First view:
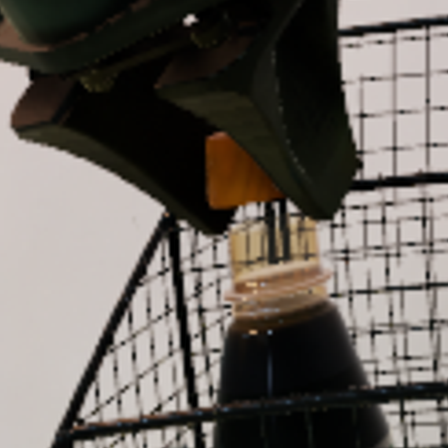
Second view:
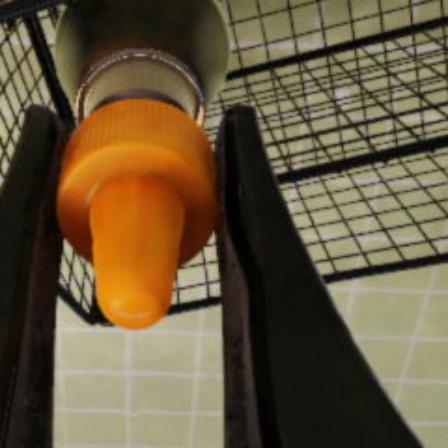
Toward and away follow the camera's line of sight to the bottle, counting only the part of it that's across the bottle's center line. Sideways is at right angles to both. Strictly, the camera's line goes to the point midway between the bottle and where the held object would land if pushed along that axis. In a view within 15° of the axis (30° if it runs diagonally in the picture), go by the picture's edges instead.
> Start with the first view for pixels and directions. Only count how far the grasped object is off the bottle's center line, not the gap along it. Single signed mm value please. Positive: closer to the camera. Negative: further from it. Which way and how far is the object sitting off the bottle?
2

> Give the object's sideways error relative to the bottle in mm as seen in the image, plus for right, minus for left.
-1 mm

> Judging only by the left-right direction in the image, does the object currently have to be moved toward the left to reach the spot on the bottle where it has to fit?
No

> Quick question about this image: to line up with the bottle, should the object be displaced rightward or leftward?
It should be displaced rightward.
